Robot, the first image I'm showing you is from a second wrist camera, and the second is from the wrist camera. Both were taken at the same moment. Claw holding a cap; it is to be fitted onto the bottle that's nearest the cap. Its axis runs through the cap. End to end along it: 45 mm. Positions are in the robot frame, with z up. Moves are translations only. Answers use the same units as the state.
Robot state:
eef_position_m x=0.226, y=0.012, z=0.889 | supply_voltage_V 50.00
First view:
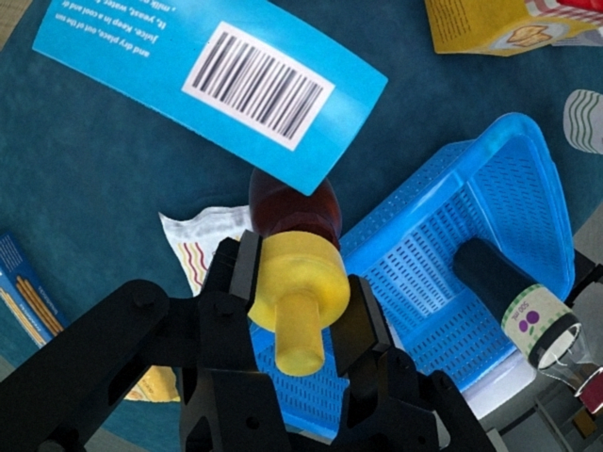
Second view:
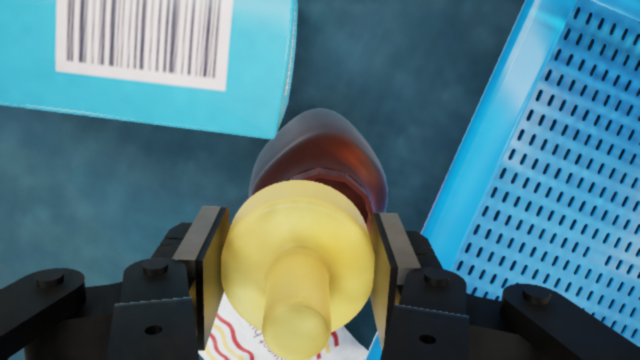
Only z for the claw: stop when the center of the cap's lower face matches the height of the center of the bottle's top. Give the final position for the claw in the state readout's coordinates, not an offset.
x=0.226, y=0.012, z=0.867
